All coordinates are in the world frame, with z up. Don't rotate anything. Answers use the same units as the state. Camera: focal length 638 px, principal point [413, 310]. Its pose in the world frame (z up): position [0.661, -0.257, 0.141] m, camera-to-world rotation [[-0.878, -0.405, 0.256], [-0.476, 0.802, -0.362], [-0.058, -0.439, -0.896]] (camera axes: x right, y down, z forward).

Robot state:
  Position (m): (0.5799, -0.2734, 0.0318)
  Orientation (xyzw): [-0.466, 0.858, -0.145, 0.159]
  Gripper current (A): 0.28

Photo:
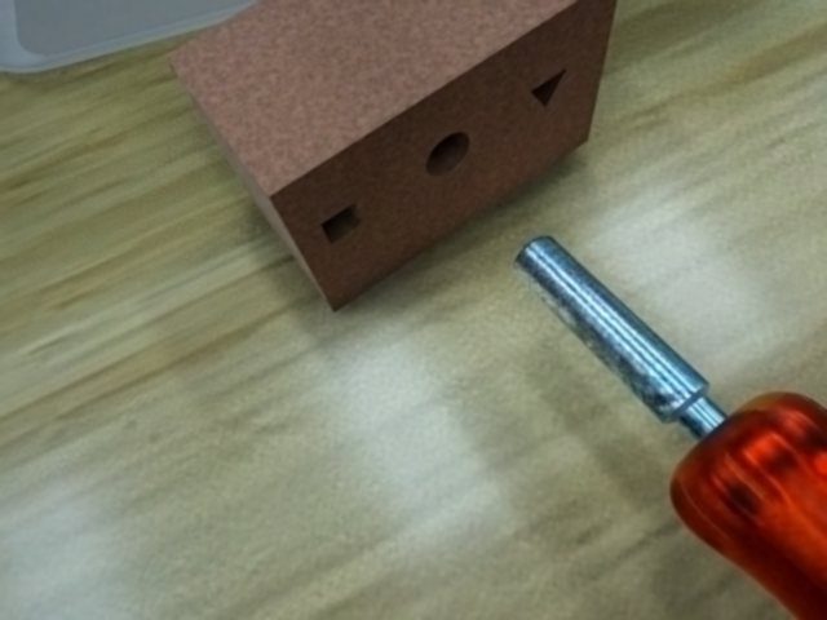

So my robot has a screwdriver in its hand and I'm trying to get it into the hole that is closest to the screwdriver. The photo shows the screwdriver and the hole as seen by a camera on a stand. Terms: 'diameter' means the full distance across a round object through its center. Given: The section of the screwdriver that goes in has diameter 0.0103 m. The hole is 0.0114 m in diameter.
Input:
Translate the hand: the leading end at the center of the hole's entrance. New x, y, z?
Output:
(0.6051, -0.2862, 0.0349)
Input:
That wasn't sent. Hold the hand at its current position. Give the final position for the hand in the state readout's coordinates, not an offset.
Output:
(0.5799, -0.2734, 0.0318)
